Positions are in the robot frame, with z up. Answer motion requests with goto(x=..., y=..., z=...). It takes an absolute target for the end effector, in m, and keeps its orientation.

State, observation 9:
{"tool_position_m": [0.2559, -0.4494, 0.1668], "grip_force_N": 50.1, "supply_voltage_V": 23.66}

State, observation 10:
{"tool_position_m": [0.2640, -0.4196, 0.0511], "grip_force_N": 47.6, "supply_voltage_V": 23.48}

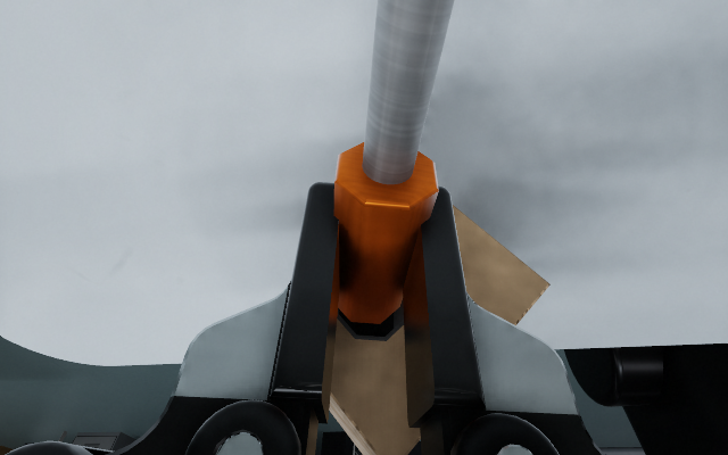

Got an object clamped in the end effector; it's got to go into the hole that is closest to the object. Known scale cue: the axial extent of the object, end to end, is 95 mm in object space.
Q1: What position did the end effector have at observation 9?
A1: [0.2559, -0.4494, 0.1668]
